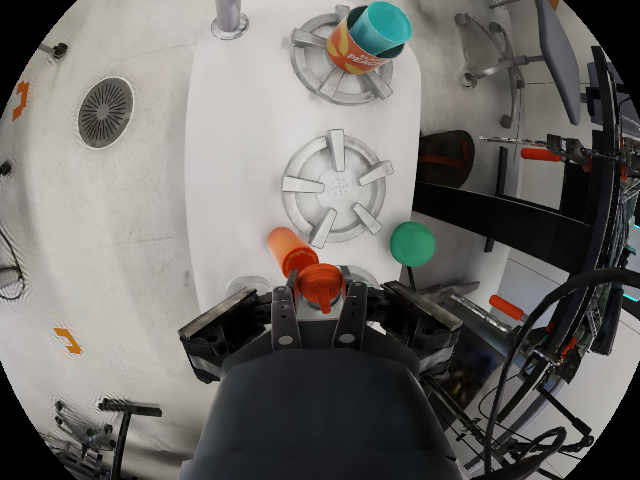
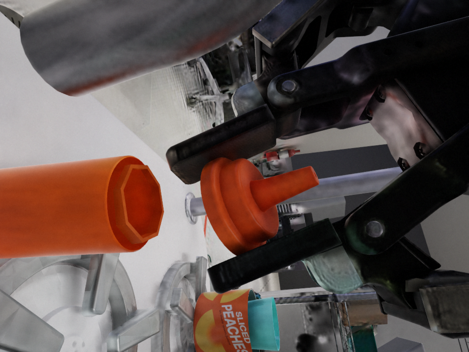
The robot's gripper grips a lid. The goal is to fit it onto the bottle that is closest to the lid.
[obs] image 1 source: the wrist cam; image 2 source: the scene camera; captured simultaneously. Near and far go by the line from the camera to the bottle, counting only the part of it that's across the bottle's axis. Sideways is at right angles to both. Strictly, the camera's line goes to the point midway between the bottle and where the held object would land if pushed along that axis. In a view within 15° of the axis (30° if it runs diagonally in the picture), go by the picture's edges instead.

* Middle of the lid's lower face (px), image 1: [319, 279]
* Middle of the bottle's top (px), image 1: [302, 267]
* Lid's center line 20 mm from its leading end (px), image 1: [322, 300]
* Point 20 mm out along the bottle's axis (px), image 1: [308, 277]
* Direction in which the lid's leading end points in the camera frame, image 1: [-0.09, -0.59, 0.80]
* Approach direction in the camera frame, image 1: [-0.31, -0.32, 0.90]
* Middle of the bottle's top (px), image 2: [145, 202]
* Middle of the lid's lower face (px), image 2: [230, 208]
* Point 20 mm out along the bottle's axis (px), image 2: [197, 194]
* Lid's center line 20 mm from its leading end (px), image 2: [281, 184]
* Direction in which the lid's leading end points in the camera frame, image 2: [-0.82, 0.43, 0.38]
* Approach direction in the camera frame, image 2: [-0.97, 0.16, 0.19]
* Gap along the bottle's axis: 30.9 mm
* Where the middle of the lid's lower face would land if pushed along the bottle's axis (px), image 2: [149, 219]
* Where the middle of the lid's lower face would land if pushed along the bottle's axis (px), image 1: [308, 263]
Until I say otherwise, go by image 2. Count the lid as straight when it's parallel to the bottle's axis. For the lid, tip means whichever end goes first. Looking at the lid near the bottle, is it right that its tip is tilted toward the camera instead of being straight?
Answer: No
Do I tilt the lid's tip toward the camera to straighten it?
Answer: Yes.
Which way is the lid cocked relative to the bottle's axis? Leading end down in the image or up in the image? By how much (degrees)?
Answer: Down, 16°
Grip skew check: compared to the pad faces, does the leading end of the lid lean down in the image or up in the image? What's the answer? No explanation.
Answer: Up
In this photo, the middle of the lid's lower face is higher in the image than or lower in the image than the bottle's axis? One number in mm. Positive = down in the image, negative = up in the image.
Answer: +6.6
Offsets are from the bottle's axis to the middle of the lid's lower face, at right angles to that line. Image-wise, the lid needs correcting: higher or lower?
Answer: Higher
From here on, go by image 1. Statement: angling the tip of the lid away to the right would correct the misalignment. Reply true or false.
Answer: false
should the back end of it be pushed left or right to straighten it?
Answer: right
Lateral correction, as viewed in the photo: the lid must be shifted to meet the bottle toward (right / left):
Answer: Left
